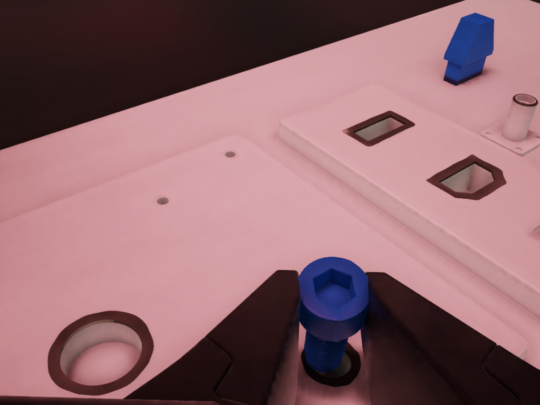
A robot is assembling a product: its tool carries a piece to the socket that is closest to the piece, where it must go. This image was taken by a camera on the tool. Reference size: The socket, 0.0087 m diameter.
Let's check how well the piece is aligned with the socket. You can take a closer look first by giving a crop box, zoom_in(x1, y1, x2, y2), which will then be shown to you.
zoom_in(190, 210, 370, 390)
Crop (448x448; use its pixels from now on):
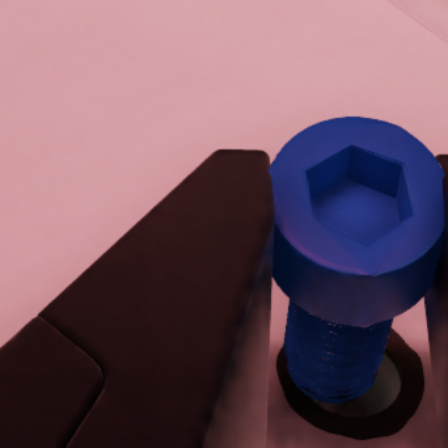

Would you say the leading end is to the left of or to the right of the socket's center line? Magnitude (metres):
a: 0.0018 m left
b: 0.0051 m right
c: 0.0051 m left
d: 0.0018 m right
a

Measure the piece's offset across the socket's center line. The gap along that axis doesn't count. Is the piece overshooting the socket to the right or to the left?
left

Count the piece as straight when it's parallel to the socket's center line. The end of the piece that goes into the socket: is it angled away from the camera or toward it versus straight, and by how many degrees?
Away from the camera, 14°

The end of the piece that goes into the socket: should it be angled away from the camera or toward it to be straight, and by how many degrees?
Toward the camera, 14°

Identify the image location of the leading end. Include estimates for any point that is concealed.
(331, 357)

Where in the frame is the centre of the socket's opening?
(350, 373)

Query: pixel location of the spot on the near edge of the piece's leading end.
(323, 404)

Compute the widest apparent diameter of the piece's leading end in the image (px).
99

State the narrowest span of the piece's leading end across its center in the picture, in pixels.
90

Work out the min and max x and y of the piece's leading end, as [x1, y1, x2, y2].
[282, 311, 380, 404]

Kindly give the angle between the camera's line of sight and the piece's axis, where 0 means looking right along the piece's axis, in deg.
24

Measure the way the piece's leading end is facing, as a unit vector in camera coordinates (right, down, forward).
[0.00, 0.61, 0.79]

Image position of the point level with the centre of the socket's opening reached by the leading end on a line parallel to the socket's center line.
(329, 372)
